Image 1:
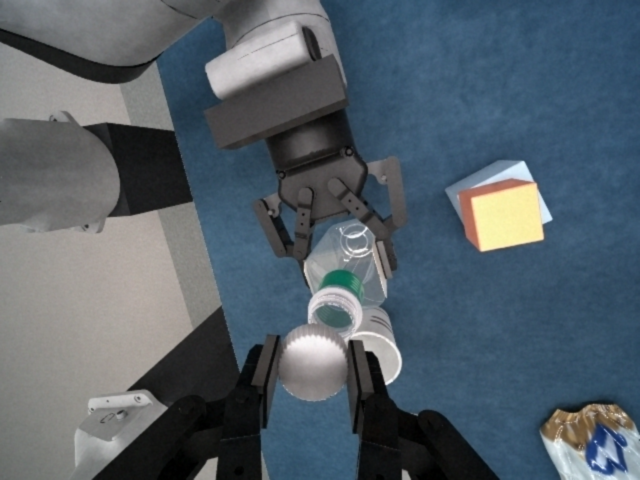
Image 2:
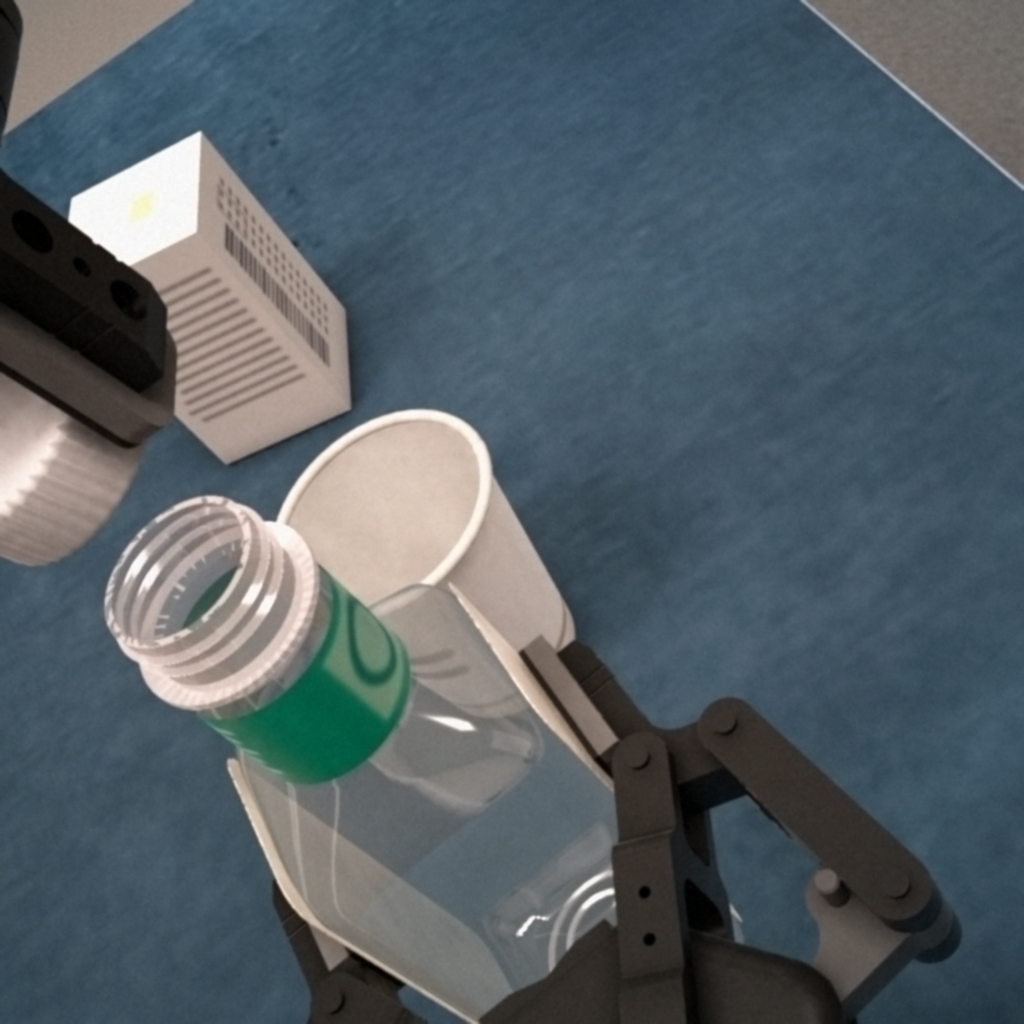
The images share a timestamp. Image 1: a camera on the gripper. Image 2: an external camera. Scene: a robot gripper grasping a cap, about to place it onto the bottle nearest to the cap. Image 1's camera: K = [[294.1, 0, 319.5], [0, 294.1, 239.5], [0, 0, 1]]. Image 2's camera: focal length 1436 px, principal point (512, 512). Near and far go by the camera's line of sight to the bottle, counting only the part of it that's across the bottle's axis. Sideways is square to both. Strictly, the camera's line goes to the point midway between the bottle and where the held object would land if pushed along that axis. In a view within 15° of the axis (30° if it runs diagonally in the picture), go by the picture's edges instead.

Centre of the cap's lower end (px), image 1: (313, 354)
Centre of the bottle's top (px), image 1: (331, 324)
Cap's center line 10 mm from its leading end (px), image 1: (313, 365)
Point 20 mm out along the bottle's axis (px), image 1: (325, 342)
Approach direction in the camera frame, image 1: [0.21, -0.26, 0.94]
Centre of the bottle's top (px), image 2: (176, 569)
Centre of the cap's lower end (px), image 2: (73, 454)
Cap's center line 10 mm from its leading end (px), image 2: (18, 428)
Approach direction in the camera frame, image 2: [0.44, 0.54, 0.72]
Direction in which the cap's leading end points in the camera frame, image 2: [0.59, 0.35, 0.72]
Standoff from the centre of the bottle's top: 32 mm
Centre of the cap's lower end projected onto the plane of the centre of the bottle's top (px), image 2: (195, 560)
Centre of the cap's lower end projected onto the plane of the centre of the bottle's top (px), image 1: (325, 323)
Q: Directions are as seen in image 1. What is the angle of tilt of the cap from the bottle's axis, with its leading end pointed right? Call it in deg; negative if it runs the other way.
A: -10
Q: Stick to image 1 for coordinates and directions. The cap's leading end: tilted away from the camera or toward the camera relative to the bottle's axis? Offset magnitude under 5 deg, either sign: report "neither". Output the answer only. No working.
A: Away
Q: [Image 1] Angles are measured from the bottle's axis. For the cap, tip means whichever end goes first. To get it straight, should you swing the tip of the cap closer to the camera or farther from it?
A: closer
